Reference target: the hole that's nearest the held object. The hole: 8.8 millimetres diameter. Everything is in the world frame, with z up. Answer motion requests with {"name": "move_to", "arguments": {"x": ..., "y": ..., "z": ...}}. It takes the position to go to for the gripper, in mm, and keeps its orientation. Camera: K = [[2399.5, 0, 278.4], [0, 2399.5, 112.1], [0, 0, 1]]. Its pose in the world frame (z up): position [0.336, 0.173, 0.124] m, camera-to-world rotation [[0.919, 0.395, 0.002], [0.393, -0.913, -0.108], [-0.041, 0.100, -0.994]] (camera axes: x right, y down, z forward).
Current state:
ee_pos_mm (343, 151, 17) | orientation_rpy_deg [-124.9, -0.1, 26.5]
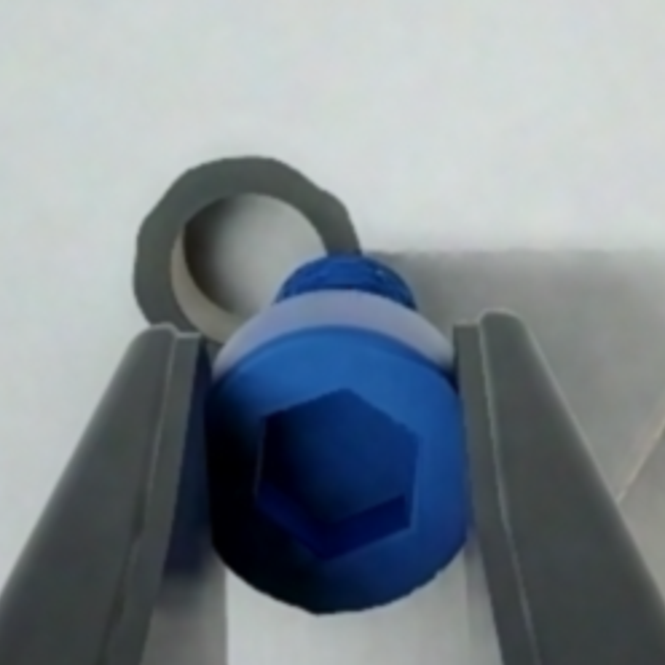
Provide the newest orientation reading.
[-124.9, -0.1, 26.5]
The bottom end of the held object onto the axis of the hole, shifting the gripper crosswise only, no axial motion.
{"name": "move_to", "arguments": {"x": 337, "y": 151, "z": 17}}
